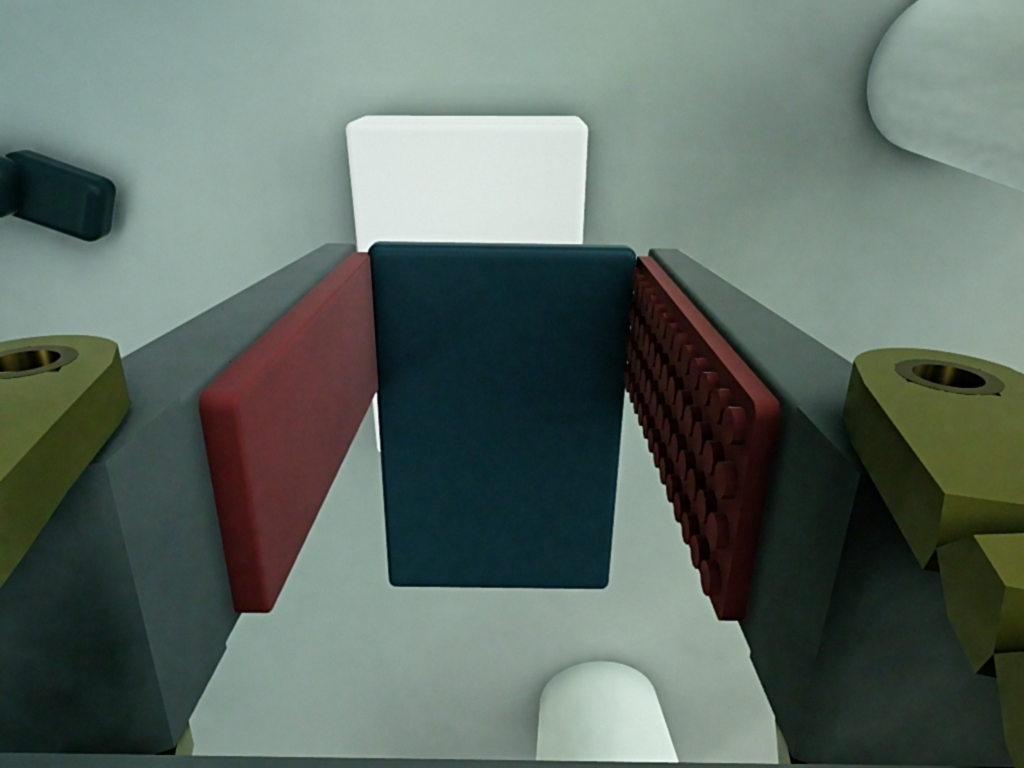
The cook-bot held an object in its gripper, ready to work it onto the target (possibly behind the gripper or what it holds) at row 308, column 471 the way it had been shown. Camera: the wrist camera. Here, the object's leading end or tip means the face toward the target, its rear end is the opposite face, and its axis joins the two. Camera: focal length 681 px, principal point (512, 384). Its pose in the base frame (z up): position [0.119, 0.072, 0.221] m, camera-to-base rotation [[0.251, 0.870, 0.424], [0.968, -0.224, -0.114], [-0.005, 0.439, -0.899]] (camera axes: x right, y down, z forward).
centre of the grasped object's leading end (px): (500, 424)
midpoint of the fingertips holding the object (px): (501, 322)
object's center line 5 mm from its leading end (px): (500, 437)
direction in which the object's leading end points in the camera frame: [0.00, -0.38, 0.93]
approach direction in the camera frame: [0.00, -0.44, 0.90]
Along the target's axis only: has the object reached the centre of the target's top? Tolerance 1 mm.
no
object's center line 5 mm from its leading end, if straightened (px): (500, 439)
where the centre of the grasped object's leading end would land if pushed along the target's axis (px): (506, 266)
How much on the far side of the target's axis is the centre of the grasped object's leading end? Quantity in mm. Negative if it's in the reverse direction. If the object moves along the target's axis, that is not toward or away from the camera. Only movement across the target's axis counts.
-14.2
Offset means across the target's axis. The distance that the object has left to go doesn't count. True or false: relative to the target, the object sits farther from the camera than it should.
False
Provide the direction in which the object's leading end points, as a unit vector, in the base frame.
[0.06, -0.02, -1.00]
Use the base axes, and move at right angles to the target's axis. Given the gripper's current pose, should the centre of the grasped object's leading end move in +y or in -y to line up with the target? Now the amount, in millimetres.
13.8 mm -y
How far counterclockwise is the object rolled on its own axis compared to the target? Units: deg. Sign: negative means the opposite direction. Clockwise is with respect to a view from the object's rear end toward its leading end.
-1
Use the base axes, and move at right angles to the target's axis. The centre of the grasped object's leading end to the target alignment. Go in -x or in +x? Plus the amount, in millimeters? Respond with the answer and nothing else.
9.8 mm +x
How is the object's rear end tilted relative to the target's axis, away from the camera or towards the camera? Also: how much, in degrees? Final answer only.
4° towards
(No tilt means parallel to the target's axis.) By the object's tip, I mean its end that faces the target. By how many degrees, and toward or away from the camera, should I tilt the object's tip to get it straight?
4 degrees, toward the camera.
